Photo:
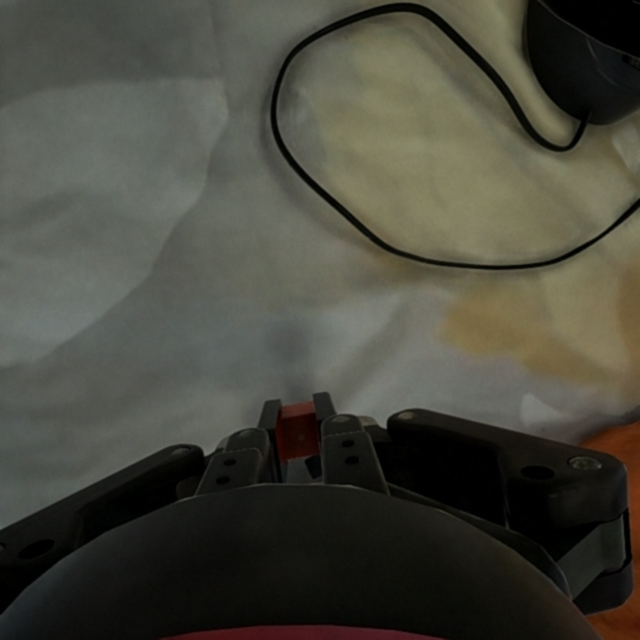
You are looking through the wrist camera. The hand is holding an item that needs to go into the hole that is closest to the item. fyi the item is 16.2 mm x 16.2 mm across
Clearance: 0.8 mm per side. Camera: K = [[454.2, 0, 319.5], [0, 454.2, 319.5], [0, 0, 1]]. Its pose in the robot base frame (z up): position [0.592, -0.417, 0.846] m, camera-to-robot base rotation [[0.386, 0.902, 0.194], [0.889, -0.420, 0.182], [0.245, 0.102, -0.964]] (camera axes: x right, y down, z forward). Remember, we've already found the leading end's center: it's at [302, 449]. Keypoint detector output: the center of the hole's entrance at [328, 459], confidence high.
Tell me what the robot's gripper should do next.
Tilt the item's back end 15° to the left, pivoting on its leading end. Twist it 5° anticlockwise, as seen from its back end. Move the item 7 mm to the right and 2 mm away from the viewer. Then push it straight in.
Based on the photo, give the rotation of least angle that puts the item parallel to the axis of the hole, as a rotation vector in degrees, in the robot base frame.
[0, 0, 15]
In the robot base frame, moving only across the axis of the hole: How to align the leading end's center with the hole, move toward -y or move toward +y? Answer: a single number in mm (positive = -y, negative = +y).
-7
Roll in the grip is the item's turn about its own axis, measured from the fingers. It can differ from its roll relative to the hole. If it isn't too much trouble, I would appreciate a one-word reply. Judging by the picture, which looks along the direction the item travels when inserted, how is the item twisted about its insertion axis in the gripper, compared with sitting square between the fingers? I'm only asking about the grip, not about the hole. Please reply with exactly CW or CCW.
CCW
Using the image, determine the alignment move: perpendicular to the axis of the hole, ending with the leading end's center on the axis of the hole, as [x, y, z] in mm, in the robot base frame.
[0.0, 7.4, -1.4]
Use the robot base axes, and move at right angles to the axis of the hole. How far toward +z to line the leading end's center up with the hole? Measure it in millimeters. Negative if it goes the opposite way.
-1
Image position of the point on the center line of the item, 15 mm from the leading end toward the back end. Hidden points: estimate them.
[296, 412]
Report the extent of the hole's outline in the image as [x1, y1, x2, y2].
[303, 440, 354, 480]
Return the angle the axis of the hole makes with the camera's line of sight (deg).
63°
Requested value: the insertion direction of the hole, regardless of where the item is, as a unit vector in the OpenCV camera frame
[0.39, 0.90, 0.19]
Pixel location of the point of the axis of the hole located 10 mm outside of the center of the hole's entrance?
[318, 437]
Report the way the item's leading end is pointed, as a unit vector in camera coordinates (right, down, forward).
[0.15, 0.98, 0.14]
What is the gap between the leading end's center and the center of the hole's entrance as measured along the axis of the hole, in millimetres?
9 mm
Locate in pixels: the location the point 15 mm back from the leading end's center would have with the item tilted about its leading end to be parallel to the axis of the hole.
[287, 415]
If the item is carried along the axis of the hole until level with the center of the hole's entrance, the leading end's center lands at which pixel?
[312, 469]
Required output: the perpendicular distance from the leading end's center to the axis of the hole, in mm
8 mm
